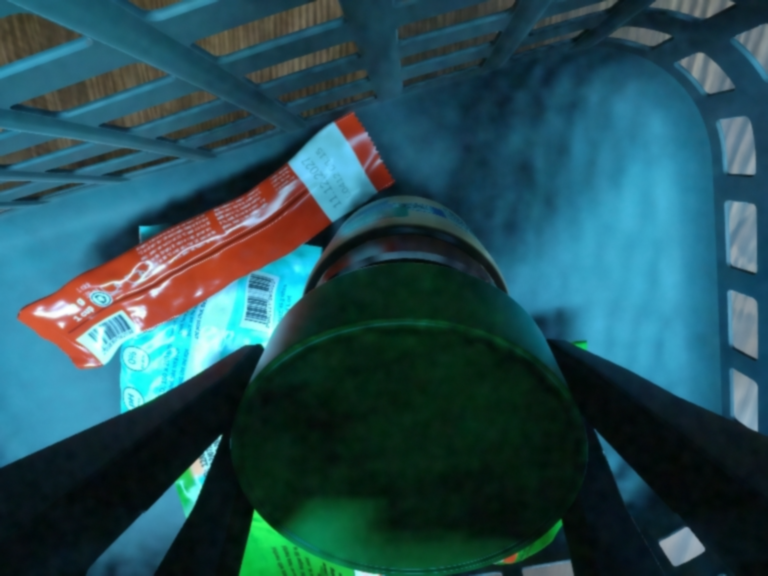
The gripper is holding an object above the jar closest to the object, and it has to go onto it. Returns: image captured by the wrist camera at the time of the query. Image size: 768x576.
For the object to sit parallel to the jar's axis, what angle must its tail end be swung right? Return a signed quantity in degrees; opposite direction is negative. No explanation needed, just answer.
1
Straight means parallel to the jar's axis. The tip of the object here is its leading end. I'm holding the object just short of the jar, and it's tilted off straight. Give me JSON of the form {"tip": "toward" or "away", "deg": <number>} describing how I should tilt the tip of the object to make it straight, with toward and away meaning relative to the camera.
{"tip": "away", "deg": 7}
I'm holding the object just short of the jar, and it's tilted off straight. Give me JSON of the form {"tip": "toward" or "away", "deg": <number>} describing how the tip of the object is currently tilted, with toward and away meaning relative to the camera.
{"tip": "toward", "deg": 7}
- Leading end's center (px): (405, 396)
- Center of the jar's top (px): (406, 362)
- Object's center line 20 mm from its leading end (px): (405, 467)
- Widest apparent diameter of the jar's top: 229 px
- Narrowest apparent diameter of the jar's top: 203 px
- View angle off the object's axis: 40°
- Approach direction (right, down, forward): [0.04, -0.32, 0.95]
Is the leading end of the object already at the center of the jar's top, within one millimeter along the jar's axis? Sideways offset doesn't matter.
No
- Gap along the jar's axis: 14.6 mm
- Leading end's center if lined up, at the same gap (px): (406, 393)
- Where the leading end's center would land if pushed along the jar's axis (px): (405, 364)
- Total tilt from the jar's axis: 7°
